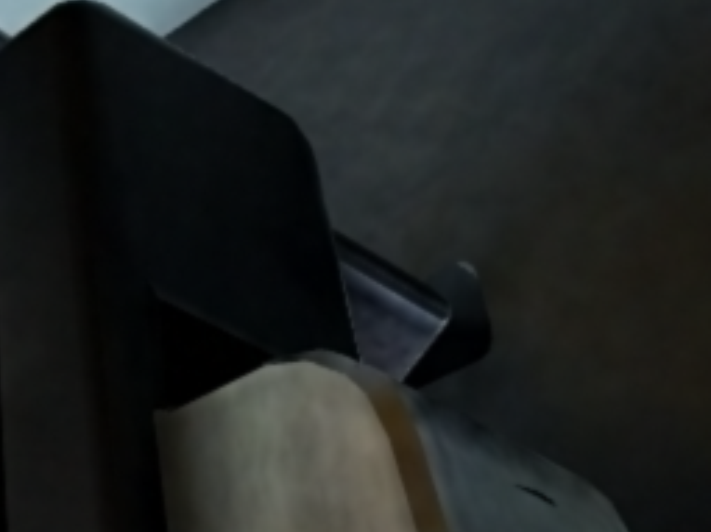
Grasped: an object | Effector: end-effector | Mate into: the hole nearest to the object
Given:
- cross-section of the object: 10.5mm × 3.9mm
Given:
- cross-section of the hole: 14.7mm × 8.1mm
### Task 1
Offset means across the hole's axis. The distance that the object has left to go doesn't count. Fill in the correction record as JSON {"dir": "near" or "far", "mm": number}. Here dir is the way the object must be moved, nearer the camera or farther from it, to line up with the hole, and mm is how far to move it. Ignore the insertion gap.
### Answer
{"dir": "far", "mm": 2.5}

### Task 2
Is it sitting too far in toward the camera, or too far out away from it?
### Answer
Too far in toward the camera

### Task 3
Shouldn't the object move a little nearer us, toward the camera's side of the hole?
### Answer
No

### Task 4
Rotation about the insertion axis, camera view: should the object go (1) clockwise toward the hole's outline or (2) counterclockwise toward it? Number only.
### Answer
1

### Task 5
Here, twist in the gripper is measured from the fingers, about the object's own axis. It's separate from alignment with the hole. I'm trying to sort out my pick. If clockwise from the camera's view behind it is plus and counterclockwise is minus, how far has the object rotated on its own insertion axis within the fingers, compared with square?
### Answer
-28°

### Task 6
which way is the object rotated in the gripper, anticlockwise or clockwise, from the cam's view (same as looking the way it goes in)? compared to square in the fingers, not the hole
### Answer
anticlockwise

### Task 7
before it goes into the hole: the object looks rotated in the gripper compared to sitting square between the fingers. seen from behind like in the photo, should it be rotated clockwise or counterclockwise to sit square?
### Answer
clockwise

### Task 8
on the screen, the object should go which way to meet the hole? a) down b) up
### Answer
b

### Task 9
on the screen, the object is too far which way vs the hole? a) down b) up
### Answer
a

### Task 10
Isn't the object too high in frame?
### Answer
No
